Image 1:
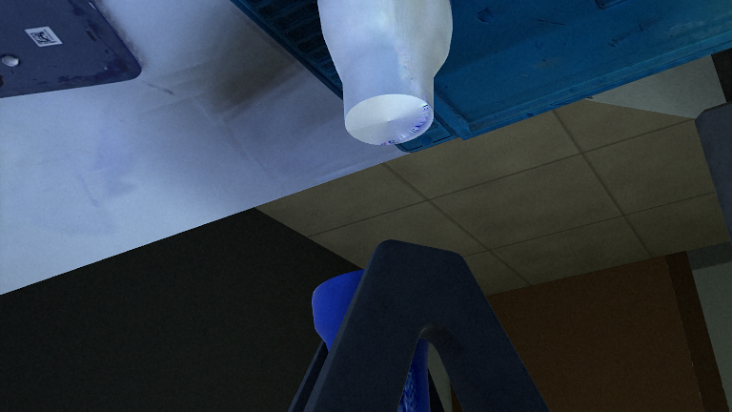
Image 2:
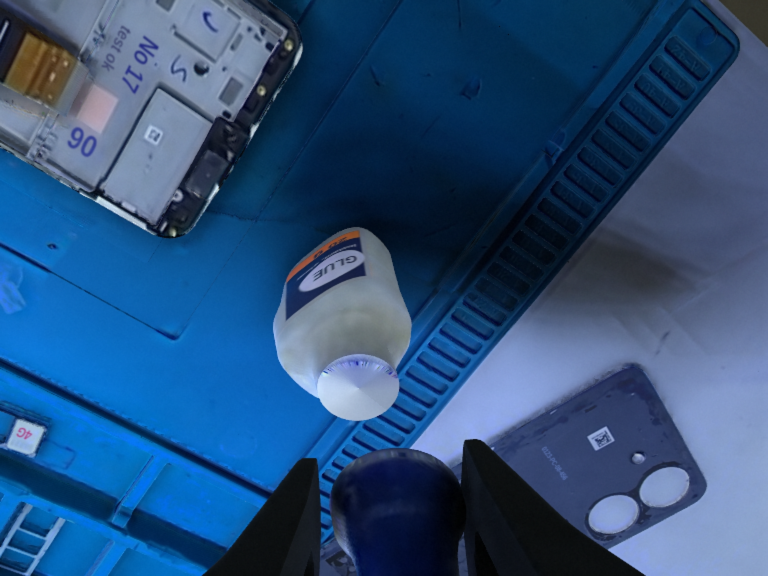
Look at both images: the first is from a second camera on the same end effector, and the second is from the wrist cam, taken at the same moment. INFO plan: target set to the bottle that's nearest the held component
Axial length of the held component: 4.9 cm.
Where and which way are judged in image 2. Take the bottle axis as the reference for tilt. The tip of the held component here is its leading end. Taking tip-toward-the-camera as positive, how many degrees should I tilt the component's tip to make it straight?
3.2 degrees
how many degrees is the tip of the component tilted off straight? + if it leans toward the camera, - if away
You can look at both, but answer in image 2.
-3.2°
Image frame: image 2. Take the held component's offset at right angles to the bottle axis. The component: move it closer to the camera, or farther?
Closer
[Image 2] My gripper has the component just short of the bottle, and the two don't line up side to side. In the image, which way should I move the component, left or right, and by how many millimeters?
Left, 4.7 mm
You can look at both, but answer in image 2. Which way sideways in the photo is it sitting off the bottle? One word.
right
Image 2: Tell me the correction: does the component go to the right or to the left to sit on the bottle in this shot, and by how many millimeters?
To the left, 4.7 millimeters
